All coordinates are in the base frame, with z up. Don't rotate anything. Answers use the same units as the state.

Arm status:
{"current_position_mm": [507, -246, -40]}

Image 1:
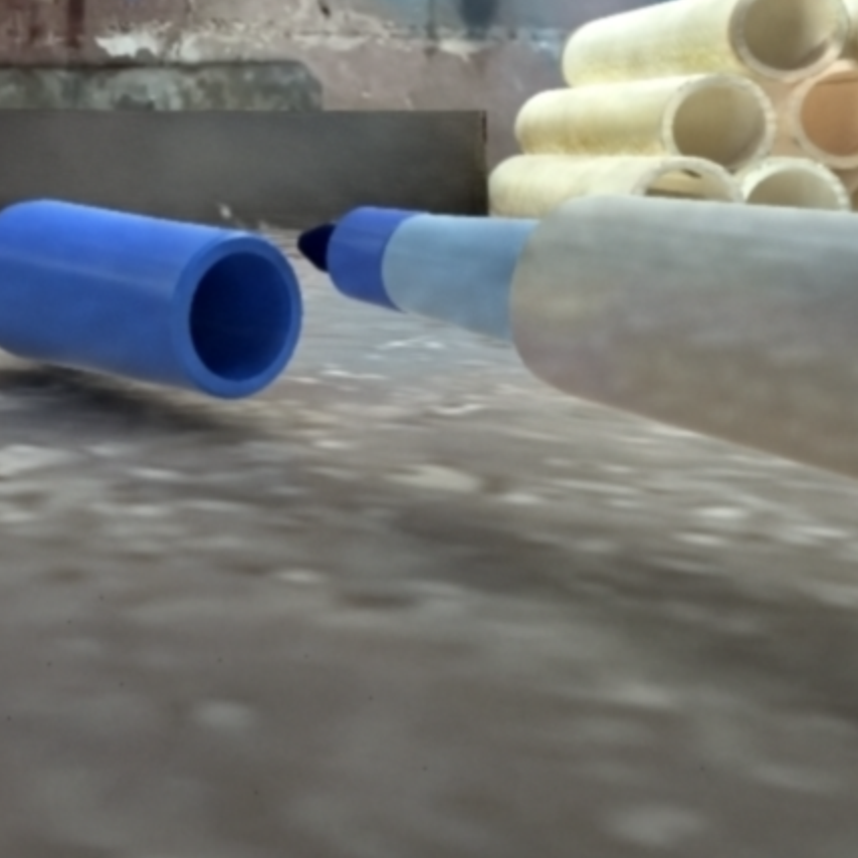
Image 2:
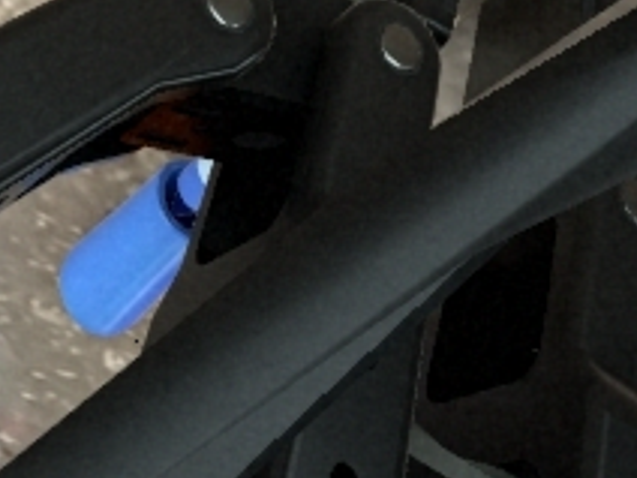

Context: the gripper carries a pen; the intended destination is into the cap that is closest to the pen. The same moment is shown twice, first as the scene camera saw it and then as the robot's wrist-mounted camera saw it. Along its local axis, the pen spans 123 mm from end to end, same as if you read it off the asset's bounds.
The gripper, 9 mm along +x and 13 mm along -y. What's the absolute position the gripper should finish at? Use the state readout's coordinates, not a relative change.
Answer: [516, -259, -40]
